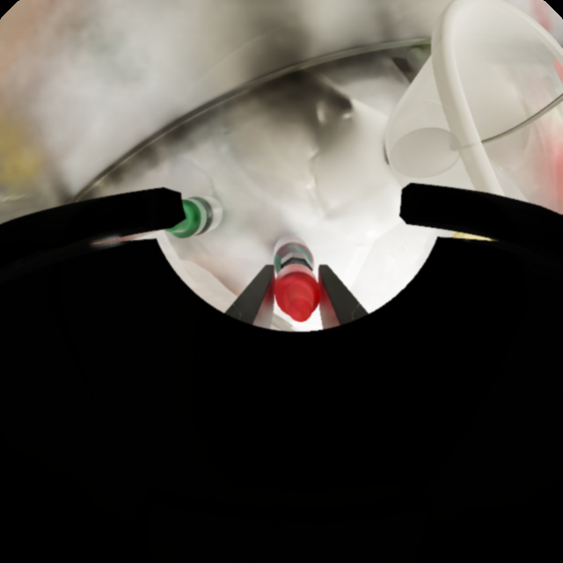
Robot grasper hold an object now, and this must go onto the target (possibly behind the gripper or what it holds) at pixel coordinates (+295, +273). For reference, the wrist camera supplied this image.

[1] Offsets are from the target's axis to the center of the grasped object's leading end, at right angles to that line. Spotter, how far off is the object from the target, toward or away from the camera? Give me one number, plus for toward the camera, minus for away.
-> -5.1 mm
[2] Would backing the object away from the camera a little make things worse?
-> Yes
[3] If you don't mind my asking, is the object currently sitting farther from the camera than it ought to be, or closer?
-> farther
